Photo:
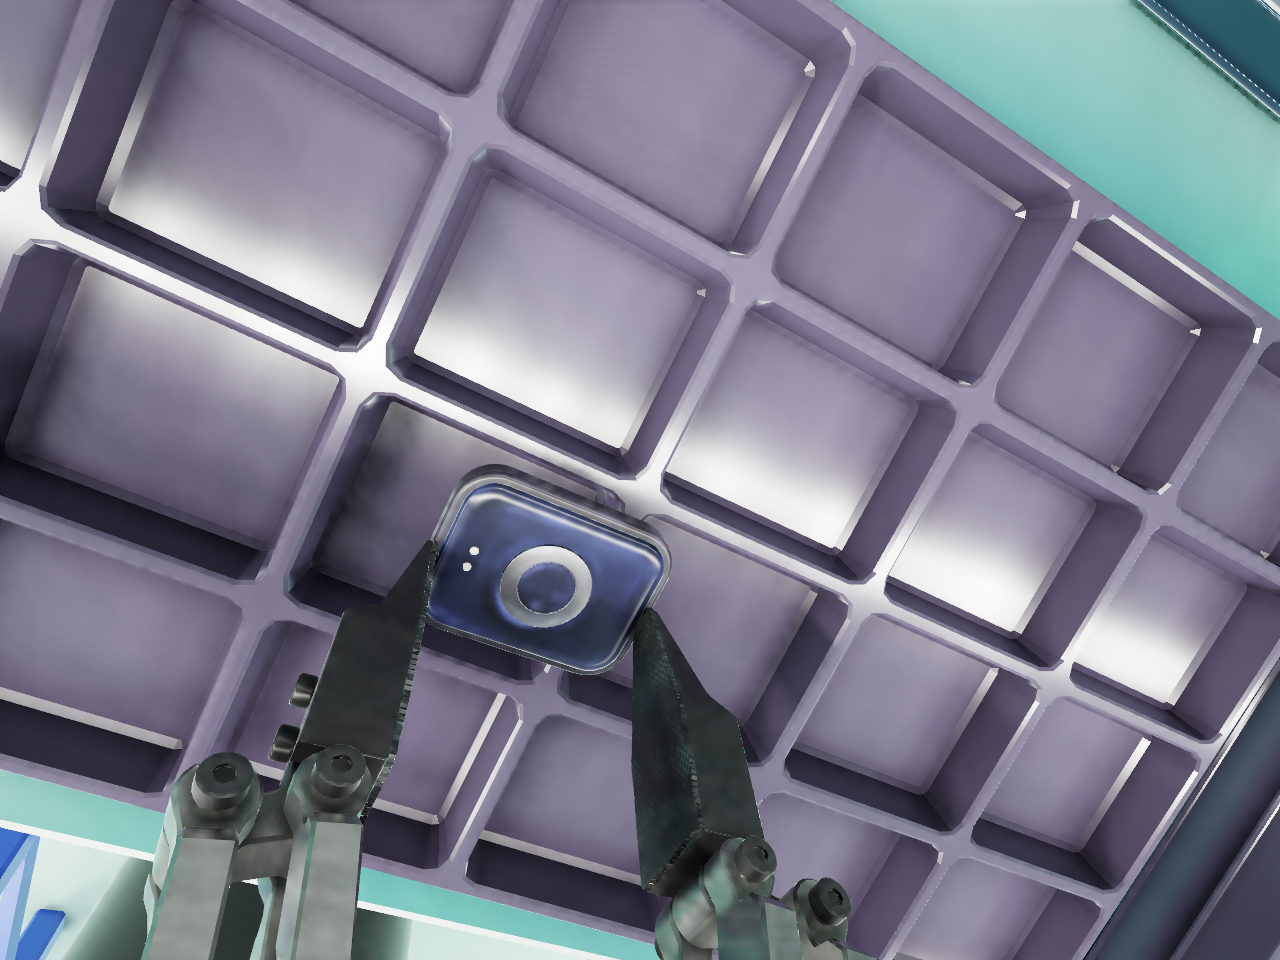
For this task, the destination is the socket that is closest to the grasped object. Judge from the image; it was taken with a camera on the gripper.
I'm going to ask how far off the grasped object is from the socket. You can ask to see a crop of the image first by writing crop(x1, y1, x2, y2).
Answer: crop(120, 180, 850, 910)
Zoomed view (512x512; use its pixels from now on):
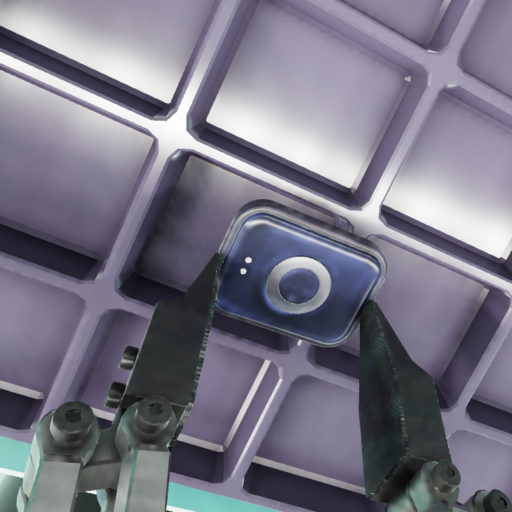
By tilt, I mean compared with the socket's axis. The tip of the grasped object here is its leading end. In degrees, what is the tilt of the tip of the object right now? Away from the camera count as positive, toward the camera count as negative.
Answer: -7°
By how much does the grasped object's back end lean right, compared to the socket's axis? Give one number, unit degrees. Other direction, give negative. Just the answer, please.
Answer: 0
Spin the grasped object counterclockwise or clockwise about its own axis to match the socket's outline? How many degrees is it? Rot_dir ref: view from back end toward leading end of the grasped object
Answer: 1 degree clockwise
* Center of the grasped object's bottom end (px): (296, 270)
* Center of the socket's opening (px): (238, 258)
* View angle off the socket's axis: 19 degrees
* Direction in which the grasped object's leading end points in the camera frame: [-0.18, -0.35, 0.92]
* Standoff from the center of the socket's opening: 17 mm
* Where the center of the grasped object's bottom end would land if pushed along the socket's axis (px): (293, 254)
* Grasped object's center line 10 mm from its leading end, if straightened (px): (299, 281)
